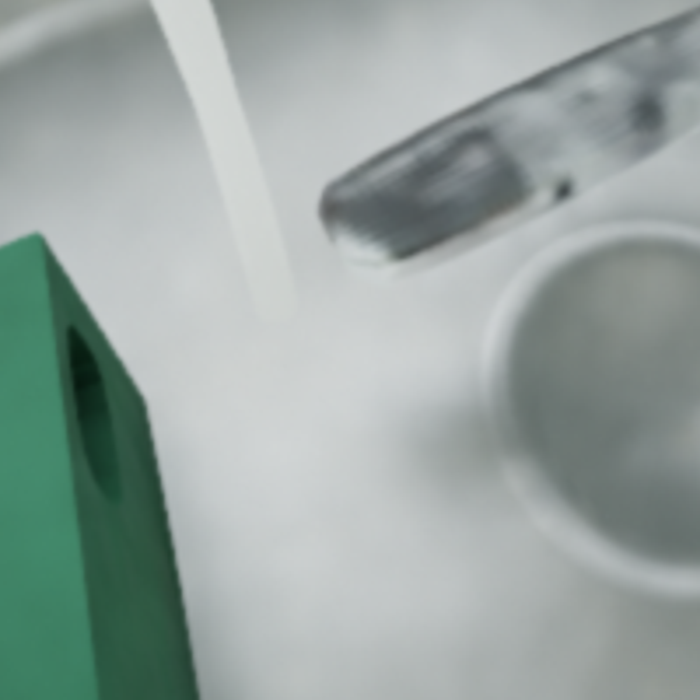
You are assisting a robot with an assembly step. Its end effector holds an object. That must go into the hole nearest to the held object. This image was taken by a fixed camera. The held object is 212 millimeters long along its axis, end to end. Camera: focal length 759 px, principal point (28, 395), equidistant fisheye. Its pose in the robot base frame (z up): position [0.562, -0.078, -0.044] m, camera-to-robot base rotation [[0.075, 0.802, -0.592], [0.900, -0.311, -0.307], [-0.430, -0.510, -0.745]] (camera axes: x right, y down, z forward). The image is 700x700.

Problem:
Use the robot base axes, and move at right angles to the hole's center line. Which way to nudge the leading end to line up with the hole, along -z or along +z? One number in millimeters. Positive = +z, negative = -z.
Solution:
0.3
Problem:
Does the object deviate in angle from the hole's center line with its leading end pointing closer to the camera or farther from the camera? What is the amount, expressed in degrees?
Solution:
Farther, 2 degrees
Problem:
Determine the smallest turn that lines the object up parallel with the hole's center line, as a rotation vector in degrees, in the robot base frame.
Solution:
[-6, 0, -4]
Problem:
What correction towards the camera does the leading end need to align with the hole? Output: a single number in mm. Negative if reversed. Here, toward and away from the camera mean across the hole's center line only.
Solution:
7.6
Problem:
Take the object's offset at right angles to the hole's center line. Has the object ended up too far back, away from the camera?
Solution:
Yes
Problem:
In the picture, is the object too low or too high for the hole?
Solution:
It's too high in the picture.
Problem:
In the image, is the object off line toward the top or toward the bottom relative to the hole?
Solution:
Toward the top
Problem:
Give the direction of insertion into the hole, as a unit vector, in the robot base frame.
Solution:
[0.00, -1.00, 0.00]
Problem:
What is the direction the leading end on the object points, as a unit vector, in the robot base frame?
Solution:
[0.07, -0.99, -0.10]
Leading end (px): (334, 242)
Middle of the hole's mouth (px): (94, 413)
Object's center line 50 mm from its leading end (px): (669, 78)
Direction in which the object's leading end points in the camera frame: [-0.85, 0.42, 0.33]
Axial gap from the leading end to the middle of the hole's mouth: 30.7 mm
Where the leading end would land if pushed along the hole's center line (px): (82, 331)
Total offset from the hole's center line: 11.8 mm
